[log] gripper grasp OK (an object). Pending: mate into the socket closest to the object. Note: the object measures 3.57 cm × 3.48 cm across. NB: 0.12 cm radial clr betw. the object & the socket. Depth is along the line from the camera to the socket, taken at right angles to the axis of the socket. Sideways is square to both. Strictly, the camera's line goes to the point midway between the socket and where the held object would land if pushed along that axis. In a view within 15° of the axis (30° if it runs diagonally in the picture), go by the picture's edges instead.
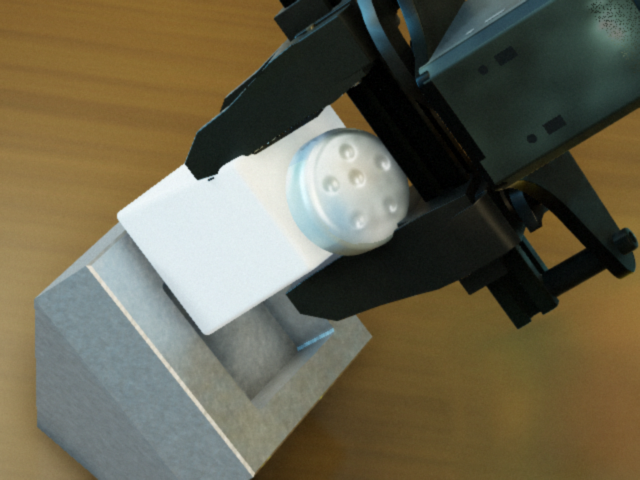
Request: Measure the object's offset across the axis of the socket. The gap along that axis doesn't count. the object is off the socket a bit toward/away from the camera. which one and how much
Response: toward, 6.5 mm
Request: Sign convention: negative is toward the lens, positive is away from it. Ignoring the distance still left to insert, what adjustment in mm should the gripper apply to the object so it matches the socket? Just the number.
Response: 6.5
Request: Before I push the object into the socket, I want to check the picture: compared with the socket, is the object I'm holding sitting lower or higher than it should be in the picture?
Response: higher
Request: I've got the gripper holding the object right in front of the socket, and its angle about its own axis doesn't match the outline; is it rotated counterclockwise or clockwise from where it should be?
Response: It's rotated 2° clockwise from where it should be.
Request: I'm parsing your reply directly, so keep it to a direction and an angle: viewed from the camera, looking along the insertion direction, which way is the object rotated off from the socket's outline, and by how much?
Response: clockwise 2°
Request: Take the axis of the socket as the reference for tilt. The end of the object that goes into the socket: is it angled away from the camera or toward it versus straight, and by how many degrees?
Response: Away from the camera, 18°
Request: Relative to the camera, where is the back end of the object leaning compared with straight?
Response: Toward the camera
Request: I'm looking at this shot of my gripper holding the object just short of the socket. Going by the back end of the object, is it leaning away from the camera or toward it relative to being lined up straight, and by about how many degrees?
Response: Toward the camera, 18°
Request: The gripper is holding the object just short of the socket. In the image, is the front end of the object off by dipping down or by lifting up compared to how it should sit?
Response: up
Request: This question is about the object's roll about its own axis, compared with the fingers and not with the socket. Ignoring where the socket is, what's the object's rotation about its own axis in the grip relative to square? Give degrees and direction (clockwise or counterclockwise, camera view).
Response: 2° clockwise
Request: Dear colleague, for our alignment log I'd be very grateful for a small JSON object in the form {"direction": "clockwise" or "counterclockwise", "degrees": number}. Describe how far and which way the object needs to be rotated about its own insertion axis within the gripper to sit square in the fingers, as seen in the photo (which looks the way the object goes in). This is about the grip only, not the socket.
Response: {"direction": "counterclockwise", "degrees": 2}
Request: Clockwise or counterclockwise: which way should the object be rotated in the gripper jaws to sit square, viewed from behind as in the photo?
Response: Counterclockwise
